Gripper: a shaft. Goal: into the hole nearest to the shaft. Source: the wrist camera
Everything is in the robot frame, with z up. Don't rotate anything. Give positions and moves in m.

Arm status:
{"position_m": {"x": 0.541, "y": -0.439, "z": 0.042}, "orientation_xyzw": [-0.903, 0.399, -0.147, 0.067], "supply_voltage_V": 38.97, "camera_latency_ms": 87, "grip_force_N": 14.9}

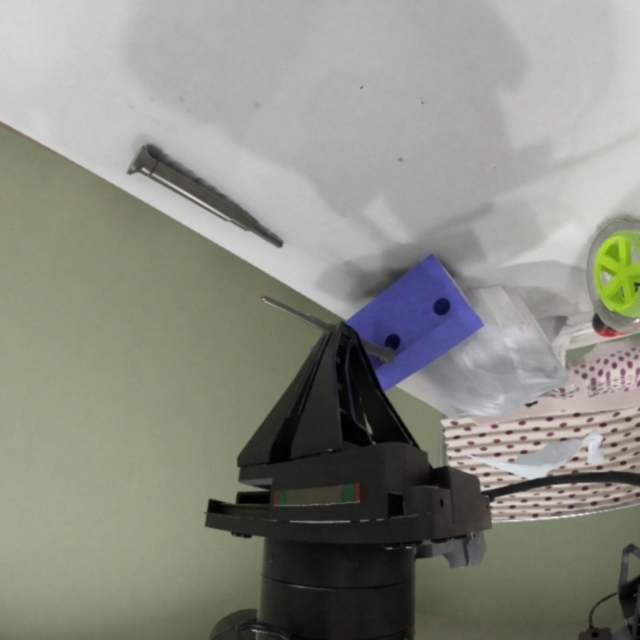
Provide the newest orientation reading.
[-0.903, 0.399, -0.147, 0.067]

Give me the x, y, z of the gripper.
{"x": 0.541, "y": -0.439, "z": 0.042}

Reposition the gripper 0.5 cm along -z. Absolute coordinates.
{"x": 0.541, "y": -0.439, "z": 0.037}
